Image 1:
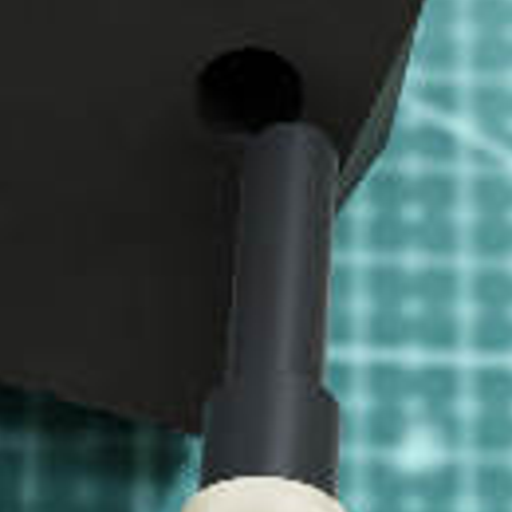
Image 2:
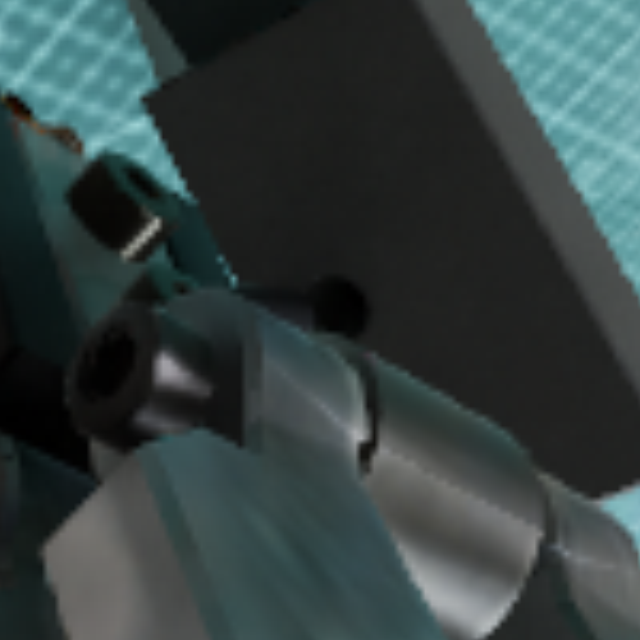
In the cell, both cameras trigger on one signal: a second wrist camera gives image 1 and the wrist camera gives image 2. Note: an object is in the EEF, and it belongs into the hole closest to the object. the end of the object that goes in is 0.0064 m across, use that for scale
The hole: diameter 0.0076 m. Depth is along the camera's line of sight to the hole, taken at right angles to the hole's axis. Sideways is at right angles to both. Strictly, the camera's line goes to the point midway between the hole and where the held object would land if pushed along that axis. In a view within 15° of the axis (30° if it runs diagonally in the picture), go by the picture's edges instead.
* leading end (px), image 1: (291, 148)
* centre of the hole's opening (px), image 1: (249, 95)
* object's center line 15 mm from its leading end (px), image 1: (279, 317)
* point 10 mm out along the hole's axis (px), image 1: (251, 180)
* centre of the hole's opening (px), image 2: (333, 311)
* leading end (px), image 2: (291, 317)
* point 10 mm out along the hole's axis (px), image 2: (304, 329)
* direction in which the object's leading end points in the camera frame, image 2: [0.59, 0.14, 0.80]
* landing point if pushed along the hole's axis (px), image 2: (298, 313)
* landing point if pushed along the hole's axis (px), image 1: (290, 127)
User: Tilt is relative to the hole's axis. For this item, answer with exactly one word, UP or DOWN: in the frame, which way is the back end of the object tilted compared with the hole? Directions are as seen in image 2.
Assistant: UP
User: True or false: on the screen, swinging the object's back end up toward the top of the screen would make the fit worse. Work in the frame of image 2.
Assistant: True
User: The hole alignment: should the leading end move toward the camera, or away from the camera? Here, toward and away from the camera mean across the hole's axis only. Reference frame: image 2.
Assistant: toward
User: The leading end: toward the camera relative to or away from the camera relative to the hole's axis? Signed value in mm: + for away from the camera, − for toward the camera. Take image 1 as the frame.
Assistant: 2.7
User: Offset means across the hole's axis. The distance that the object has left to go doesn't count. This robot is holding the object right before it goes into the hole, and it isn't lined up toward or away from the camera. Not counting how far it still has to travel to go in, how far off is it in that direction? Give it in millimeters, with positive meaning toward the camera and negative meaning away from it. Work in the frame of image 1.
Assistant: -2.7 mm
